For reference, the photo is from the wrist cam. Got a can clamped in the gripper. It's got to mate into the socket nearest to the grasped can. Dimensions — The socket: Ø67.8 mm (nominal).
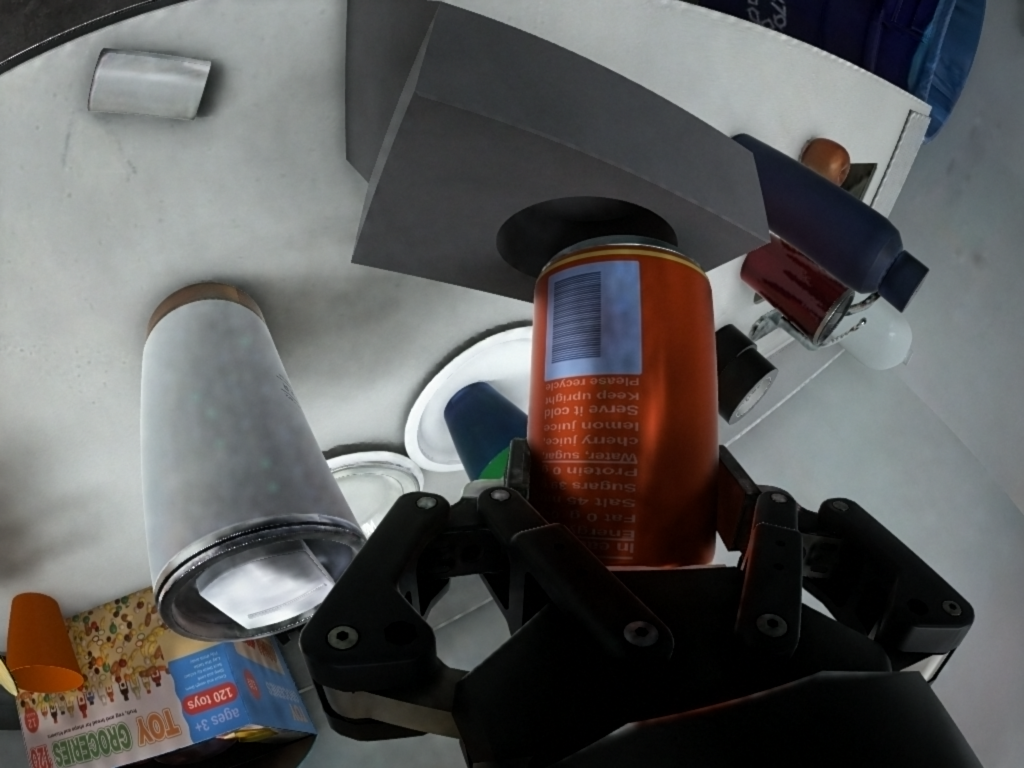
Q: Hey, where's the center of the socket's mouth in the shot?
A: (586, 248)
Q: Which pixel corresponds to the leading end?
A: (622, 268)
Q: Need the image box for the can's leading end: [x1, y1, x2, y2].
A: [551, 232, 693, 296]
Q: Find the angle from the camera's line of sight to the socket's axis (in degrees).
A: 60.9
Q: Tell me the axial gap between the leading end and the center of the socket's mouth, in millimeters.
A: 5
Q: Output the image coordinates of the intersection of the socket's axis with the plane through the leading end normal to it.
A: (586, 259)
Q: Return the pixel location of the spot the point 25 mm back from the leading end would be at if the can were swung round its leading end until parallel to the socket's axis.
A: (623, 330)
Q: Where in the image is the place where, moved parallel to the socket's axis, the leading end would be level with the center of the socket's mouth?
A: (622, 257)
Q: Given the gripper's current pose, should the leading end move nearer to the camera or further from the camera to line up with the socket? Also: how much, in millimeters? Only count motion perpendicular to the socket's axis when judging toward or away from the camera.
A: 7 mm nearer
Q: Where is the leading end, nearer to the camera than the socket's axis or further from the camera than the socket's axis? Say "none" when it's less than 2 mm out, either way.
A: Further
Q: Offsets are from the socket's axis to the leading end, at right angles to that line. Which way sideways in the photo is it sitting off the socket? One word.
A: right
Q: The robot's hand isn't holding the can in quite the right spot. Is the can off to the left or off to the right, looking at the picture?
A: It's off to the right.
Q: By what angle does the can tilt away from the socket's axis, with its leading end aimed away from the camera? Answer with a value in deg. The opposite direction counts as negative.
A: -0.7
